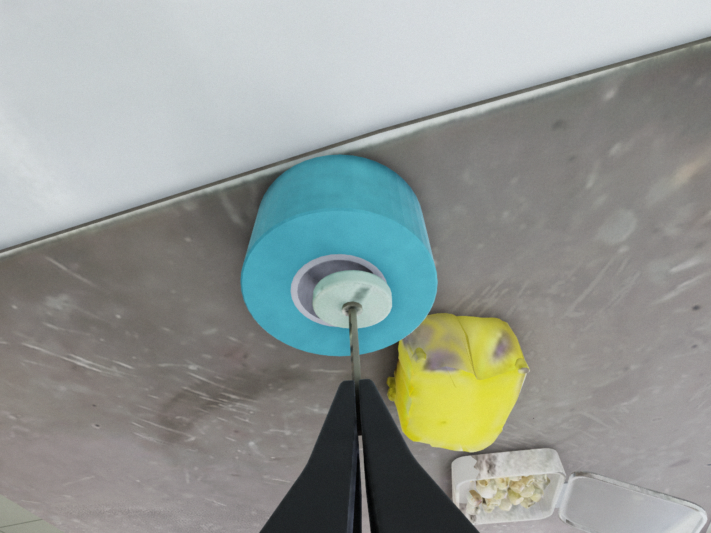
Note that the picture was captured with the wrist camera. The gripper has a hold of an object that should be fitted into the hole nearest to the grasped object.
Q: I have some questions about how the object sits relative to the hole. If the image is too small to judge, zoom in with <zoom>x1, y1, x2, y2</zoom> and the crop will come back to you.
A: <zoom>210, 220, 420, 430</zoom>
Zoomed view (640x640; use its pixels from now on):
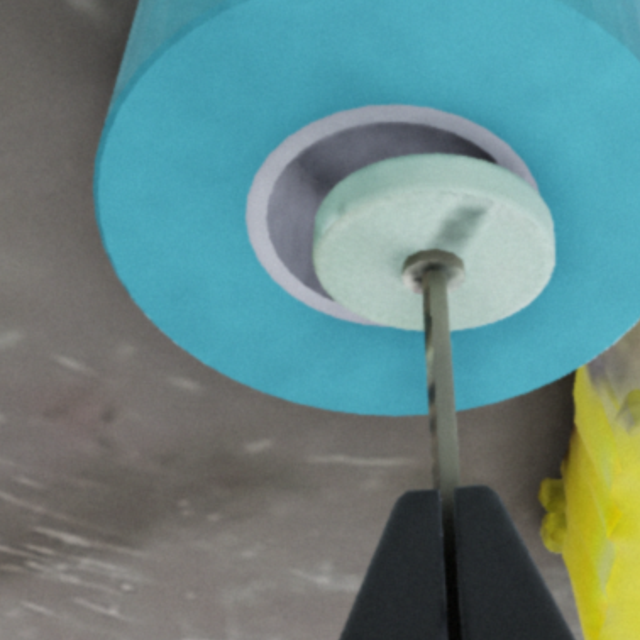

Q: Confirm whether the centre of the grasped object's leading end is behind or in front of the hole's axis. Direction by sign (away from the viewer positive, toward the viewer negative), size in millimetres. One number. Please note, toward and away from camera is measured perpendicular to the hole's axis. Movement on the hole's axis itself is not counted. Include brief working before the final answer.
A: Leading end at (433, 226), hole at (394, 223)
Gap along the axis ≈ 2.8 mm
Pushed straight in, it lands at (433, 207)
Its miss has a component of 15.2 px toward the viewer
Scale that way ≈ 7.62 px/mm
Offset = 15.2 / 7.62 = 2.0 mm
Answer: -2.0

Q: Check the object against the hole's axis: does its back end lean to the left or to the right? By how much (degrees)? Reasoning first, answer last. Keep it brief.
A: Leading end at (433, 226)
20 mm back along its center line: (433, 410)
If it were straight, that would be at (436, 384)
The difference has a component of 2.4 px to the left
At about 11.63 px/mm, that's 2.4 / 11.63 = 0.2 mm
Its back end leans asin(0.2 / 20) = 1° that way, so its leading end points to the right
Answer: 1° left

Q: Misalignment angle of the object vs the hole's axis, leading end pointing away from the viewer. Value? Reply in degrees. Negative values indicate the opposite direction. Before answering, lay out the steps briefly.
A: Leading end at (433, 226)
20 mm back along its center line: (433, 410)
If it were straight, that would be at (436, 384)
The difference has a component of 28.8 px away from the viewer
At about 7.75 px/mm, that's 28.8 / 7.75 = 3.7 mm
Its back end leans asin(3.7 / 20) = 11° that way, so its leading end points toward the viewer
Answer: -11
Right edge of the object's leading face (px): (553, 227)
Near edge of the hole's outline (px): (393, 121)
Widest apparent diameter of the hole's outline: 256 px
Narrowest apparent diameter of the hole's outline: 191 px
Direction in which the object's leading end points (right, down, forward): [0.00, -0.76, 0.65]
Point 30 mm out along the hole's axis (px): (390, 468)
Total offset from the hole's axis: 4.3 mm
